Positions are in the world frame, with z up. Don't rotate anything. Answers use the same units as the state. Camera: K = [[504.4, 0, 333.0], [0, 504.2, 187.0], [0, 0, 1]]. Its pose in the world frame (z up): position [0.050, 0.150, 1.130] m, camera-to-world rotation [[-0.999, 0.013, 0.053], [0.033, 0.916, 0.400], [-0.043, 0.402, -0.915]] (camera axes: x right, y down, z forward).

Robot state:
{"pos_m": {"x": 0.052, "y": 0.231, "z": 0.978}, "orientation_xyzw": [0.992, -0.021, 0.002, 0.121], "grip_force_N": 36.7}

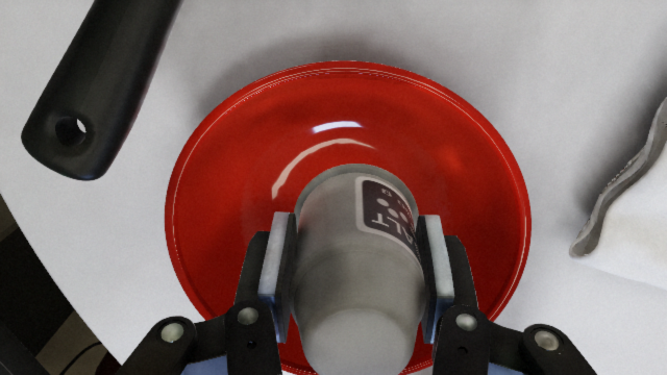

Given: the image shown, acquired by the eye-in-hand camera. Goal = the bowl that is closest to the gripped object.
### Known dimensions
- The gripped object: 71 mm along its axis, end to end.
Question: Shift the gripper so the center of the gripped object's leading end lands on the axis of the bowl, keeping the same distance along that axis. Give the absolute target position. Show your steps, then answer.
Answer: Now at {"x": 0.052, "y": 0.231, "z": 0.978}
Move by {"x": 0.005, "y": 0.026, "z": 0.000}
x: 0.052 + 0.005 = 0.057
y: 0.231 + 0.026 = 0.257
z: 0.978 + 0.000 = 0.978
Answer: {"x": 0.057, "y": 0.257, "z": 0.978}
